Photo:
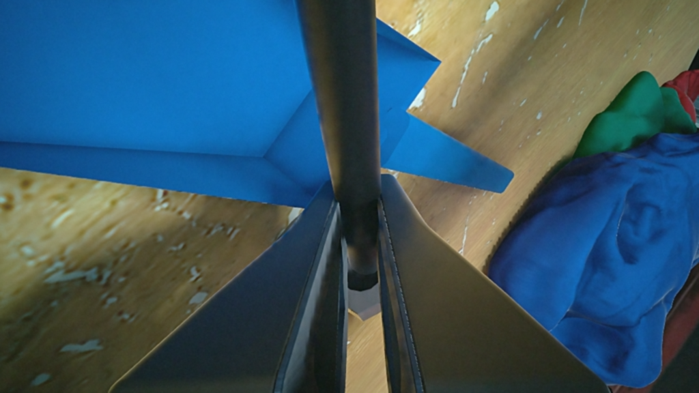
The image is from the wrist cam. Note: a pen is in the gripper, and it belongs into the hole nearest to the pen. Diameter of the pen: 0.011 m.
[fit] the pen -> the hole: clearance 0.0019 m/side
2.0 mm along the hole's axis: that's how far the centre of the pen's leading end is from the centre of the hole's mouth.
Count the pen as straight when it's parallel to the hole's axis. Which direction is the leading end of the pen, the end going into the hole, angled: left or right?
left
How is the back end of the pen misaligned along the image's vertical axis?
Tilted up
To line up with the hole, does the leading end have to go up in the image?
No
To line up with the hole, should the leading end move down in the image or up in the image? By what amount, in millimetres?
Down, 2.2 mm
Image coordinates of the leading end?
[366, 259]
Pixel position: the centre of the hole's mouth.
[360, 267]
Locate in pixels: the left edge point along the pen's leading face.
[348, 259]
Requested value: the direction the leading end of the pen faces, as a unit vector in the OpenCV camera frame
[0.08, 0.50, 0.86]
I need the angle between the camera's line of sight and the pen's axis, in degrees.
22°
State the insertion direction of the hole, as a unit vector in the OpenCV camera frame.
[0.12, 0.37, 0.92]
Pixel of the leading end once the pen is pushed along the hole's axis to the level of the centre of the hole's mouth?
[366, 260]
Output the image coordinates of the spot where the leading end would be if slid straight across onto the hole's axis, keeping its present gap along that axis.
[359, 266]
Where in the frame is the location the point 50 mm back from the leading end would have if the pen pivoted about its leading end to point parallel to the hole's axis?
[346, 201]
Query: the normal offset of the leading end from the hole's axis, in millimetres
3.0 mm
